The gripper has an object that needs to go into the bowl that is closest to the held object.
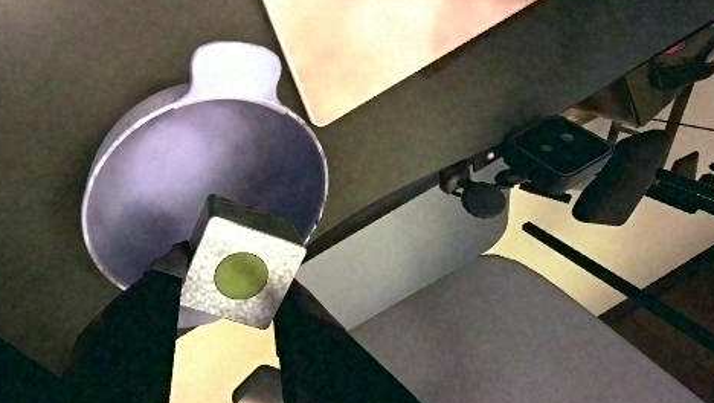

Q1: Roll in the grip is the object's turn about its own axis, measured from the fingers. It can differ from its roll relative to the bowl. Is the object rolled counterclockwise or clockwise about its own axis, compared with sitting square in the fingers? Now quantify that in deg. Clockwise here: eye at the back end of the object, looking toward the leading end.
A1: Clockwise, 1°
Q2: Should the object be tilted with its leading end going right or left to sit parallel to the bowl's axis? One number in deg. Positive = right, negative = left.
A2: -7
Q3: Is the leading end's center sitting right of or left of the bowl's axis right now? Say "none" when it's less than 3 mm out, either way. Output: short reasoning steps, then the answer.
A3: Leading end at [234, 244], bowl at [215, 214]
Gap along the axis ≈ 24.0 mm
Pushed straight in, it lands at [218, 210]
Its miss has a component of 4.7 px right
Scale that way ≈ 2.13 px/mm
Offset = 4.7 / 2.13 = 2.2 mm
Final answer: none
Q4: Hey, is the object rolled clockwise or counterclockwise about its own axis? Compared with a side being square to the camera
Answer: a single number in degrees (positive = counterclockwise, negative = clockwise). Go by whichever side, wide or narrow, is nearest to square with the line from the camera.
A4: -33
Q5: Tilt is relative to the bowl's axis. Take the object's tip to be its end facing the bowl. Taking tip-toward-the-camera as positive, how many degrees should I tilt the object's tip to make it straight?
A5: 15 degrees
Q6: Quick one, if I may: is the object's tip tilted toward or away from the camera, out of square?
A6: Away
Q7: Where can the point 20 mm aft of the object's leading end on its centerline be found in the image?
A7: [240, 274]
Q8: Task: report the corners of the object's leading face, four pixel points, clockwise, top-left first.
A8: [209, 191], [292, 220], [257, 294], [176, 269]
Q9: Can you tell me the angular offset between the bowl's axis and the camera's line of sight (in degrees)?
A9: 40°
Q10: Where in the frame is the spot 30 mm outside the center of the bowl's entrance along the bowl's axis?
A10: [234, 259]
